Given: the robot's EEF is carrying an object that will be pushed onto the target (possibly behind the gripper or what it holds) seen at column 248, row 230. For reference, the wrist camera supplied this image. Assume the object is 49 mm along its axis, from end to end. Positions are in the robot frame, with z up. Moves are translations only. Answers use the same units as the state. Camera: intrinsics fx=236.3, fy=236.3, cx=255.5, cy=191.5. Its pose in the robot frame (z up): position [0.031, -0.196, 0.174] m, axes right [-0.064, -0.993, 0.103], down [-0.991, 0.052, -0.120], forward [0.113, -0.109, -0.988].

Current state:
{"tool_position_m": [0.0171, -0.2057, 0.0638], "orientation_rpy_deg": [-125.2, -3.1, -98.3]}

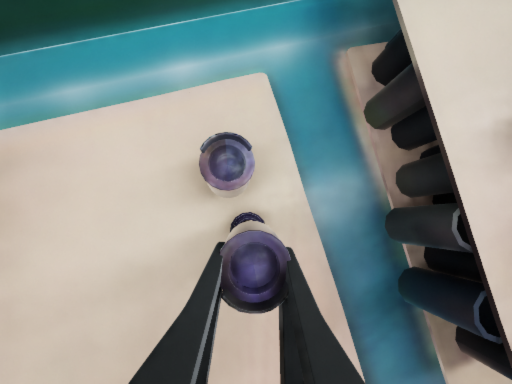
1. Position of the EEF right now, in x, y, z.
[0.0171, -0.2057, 0.0638]
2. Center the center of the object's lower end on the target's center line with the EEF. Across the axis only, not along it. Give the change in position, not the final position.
[0.0085, 0.0000, 0.0000]
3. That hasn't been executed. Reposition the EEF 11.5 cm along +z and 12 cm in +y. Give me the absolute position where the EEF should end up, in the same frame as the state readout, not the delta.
[0.0171, -0.0857, 0.1788]
